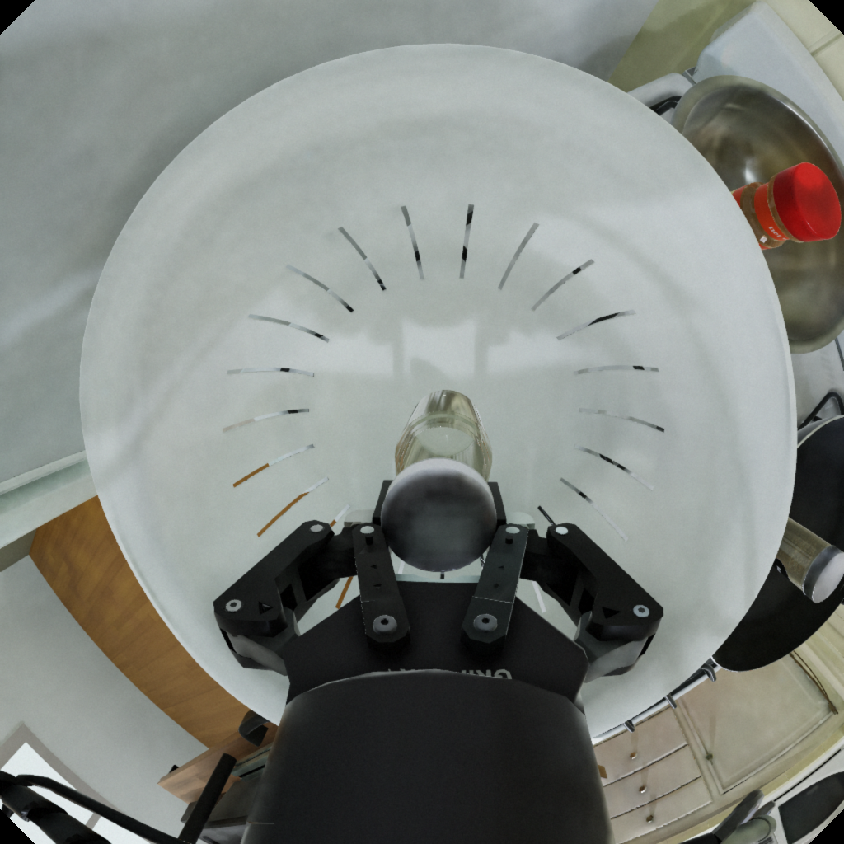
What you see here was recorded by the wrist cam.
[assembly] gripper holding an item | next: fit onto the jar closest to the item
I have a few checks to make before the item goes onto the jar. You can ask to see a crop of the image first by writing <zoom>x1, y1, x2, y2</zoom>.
<zoom>340, 390, 630, 680</zoom>
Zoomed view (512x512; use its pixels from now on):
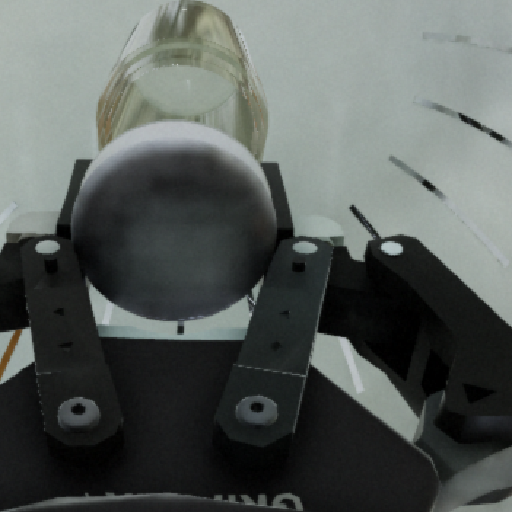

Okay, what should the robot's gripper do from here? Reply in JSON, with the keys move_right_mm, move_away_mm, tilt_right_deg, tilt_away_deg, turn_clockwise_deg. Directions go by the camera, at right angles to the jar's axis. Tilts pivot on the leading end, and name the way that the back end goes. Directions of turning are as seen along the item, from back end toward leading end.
{"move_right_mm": 0.3, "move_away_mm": -16.2, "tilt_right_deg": 0, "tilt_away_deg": 2, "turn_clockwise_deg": 0}
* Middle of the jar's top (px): x=181, y=140
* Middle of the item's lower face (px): x=174, y=211
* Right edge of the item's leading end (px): x=271, y=216
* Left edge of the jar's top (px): x=96, y=135
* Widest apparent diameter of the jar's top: 169 px
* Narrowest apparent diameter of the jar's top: 158 px
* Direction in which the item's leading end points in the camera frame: [0.06, -0.18, 0.98]
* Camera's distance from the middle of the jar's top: 15.9 cm
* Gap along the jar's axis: 3 mm
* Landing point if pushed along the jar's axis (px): x=175, y=205
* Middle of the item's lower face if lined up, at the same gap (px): x=180, y=145
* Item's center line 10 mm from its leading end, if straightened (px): x=173, y=230
